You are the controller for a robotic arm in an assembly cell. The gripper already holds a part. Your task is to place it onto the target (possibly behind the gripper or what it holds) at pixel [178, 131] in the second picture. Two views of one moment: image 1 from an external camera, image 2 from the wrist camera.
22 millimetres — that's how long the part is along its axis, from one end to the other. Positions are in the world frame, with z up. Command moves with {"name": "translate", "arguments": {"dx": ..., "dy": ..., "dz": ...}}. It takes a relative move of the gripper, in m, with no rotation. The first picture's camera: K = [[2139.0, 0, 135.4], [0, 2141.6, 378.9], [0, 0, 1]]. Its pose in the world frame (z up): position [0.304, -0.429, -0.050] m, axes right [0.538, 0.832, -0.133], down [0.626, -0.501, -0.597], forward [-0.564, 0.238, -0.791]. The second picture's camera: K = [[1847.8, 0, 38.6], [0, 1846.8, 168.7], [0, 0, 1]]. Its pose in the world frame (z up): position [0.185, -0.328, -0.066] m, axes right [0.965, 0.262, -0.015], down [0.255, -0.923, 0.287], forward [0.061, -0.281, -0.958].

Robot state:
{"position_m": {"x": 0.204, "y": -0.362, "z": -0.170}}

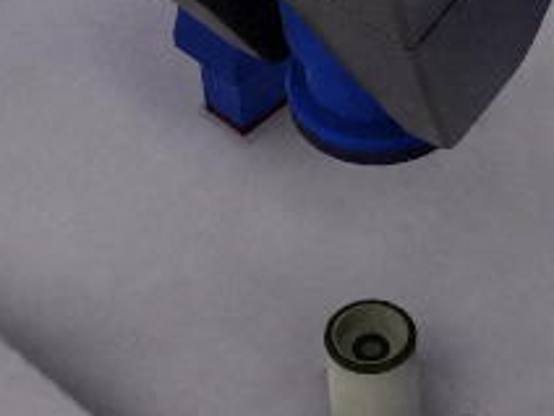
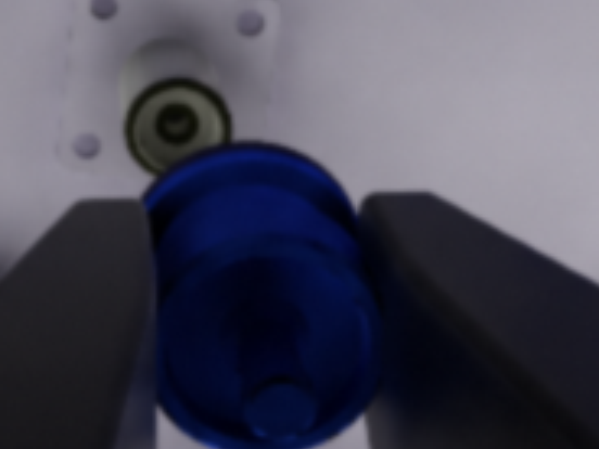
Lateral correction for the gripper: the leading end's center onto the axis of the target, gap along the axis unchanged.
{"name": "translate", "arguments": {"dx": -0.002, "dy": -0.002, "dz": 0.000}}
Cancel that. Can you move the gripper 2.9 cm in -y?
{"name": "translate", "arguments": {"dx": 0.000, "dy": -0.029, "dz": 0.000}}
